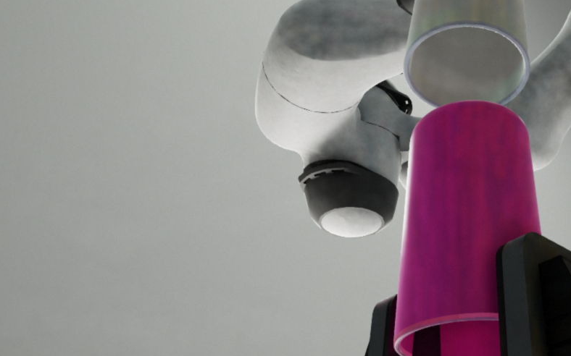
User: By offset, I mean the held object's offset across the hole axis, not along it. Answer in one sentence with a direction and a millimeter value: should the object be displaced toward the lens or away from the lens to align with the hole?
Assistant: It should be displaced 2 mm away from the lens.
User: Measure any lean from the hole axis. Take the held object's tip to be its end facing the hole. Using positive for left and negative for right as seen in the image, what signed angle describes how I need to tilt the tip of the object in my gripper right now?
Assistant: -3°
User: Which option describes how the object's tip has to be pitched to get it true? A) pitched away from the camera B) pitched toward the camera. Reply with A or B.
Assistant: A
